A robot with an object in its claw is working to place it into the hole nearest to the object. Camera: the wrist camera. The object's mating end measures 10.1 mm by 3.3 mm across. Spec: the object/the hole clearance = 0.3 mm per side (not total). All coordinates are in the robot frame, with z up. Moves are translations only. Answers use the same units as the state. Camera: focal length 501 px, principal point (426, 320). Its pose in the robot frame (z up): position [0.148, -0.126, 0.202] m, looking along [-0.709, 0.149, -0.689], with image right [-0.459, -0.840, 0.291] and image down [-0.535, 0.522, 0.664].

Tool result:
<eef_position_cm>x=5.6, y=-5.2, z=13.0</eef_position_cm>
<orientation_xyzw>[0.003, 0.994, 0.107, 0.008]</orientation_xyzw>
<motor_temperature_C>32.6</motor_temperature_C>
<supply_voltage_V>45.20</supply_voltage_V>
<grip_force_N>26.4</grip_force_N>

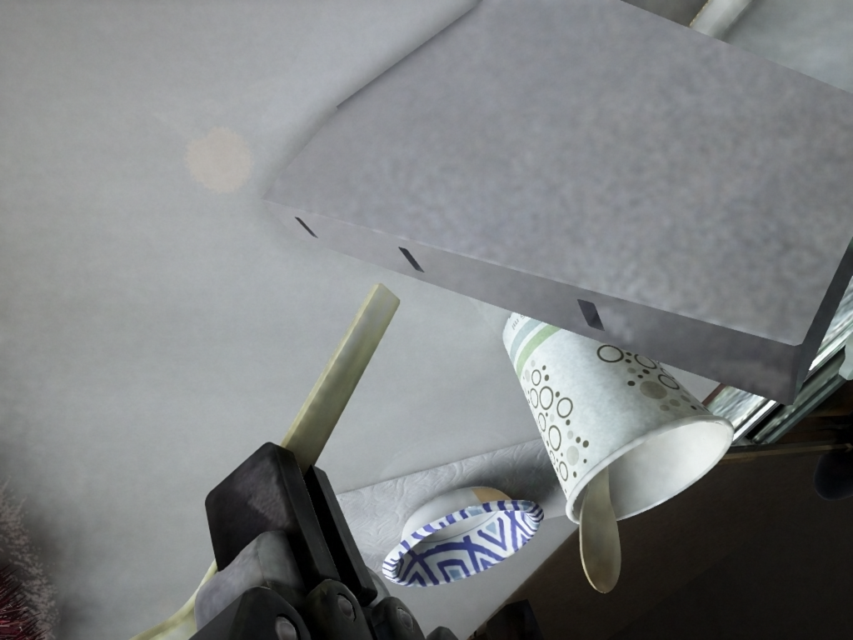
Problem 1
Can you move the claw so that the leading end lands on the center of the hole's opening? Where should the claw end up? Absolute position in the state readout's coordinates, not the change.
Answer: x=6.0, y=-6.3, z=12.9
